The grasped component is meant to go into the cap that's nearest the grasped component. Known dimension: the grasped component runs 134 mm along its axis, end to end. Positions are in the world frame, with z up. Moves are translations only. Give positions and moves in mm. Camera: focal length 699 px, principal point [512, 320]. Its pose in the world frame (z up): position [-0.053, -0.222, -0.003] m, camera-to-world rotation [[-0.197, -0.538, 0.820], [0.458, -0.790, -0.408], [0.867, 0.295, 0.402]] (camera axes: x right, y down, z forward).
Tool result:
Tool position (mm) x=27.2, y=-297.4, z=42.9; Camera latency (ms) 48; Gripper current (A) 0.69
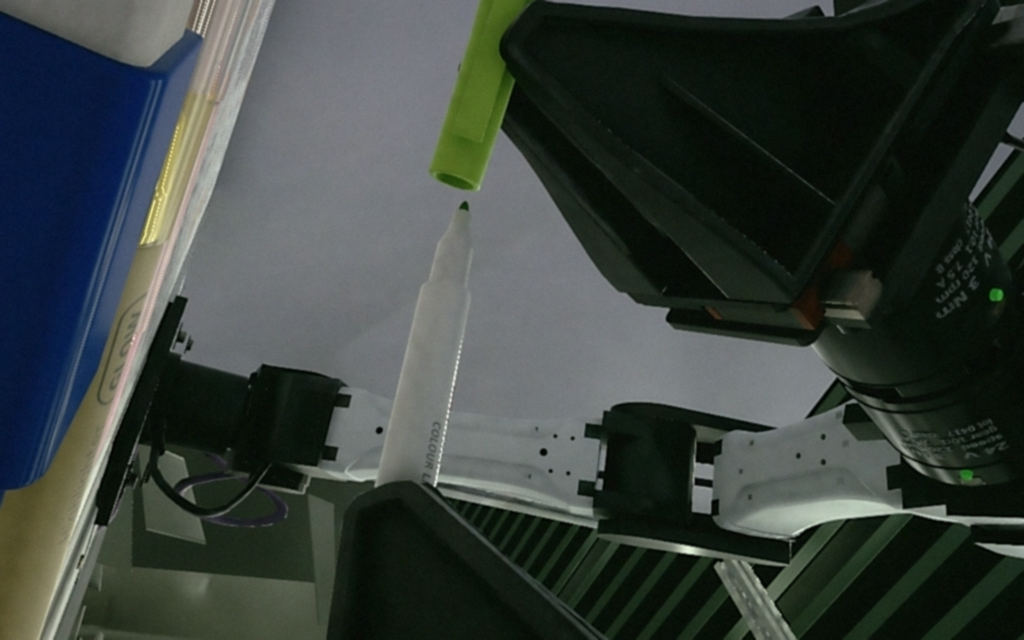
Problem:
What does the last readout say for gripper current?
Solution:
0.69 A

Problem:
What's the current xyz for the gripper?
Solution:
x=27.2, y=-297.4, z=42.9

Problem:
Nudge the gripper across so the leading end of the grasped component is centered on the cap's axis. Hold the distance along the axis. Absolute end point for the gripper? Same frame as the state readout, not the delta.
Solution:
x=22.7, y=-294.7, z=37.6
